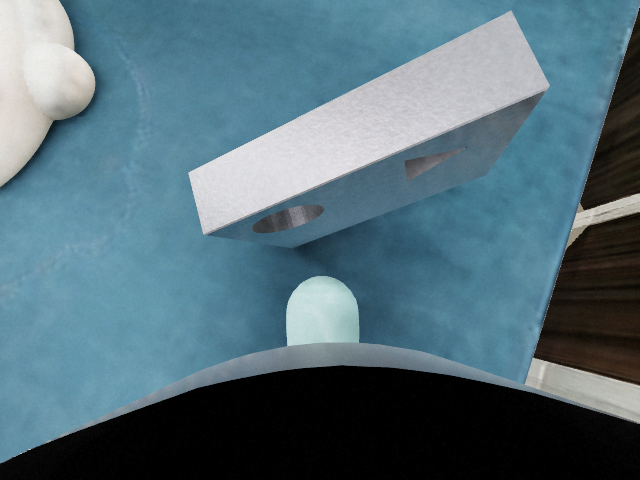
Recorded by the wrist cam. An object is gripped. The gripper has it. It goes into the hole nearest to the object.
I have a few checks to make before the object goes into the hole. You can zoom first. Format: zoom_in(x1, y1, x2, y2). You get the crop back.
zoom_in(190, 150, 410, 370)
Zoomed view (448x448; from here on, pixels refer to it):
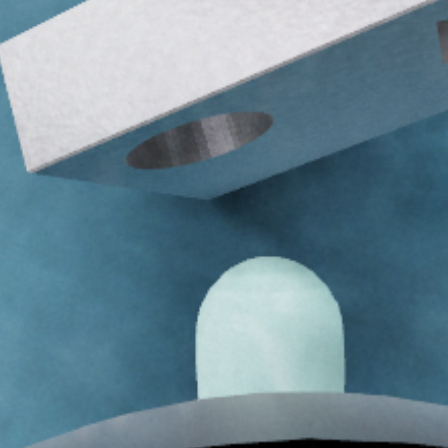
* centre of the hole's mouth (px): (200, 142)
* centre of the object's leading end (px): (267, 256)
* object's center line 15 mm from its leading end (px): (269, 325)
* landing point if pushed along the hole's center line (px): (230, 136)
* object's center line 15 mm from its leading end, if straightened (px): (288, 322)
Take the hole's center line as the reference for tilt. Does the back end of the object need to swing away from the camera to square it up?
No
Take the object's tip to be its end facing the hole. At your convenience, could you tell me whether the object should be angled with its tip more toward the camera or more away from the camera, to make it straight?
Away
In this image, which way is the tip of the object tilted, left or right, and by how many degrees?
Right, 16 degrees
